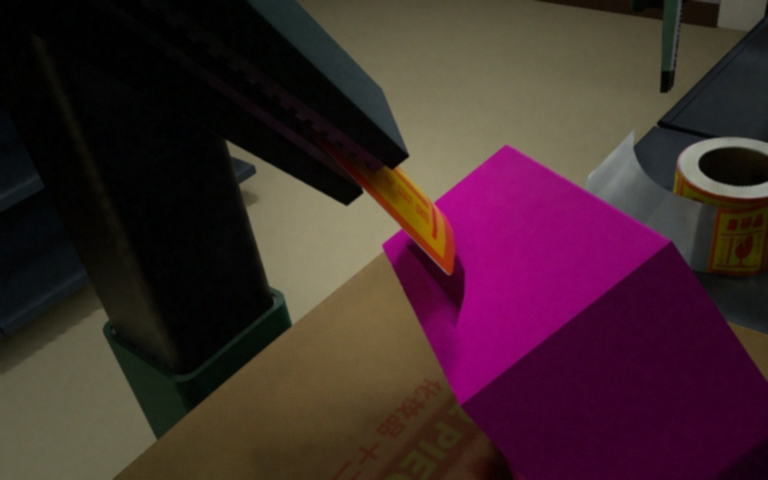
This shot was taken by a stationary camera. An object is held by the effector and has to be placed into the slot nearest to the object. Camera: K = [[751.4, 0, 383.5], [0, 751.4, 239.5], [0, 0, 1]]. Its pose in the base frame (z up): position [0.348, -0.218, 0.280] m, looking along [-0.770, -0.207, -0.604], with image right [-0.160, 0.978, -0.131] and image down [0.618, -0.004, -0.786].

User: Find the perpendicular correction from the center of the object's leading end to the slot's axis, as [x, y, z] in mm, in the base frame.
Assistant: [9.7, -0.5, 0.7]

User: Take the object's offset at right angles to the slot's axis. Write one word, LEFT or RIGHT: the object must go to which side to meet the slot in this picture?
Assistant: LEFT

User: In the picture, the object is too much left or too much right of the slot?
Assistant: Too much right

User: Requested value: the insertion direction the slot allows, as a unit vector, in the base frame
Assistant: [0.09, 0.53, -0.84]

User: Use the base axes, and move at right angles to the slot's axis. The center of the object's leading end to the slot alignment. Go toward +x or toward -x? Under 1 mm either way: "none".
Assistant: +x

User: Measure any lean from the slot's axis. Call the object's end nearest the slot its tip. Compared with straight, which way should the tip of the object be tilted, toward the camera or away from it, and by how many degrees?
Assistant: Toward the camera, 2°

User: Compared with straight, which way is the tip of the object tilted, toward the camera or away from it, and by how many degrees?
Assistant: Away from the camera, 2°

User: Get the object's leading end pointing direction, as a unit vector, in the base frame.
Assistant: [0.02, 0.57, -0.82]

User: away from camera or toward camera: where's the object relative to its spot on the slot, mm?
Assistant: away from camera, 8.5 mm

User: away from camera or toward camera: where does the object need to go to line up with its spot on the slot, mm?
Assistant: toward camera, 8.5 mm

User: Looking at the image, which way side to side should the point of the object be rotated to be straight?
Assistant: Left

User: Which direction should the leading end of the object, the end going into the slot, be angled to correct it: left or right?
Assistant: left

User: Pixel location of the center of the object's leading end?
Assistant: (434, 226)

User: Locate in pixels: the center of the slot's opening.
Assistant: (442, 268)

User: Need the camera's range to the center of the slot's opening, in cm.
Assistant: 17.5 cm

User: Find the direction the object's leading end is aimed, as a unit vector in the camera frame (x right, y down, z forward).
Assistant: [0.66, 0.66, 0.36]

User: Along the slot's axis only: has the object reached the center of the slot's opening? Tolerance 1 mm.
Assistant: no

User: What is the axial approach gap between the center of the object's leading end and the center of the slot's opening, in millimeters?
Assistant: 6.1 mm

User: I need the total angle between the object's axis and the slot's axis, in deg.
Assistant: 5°
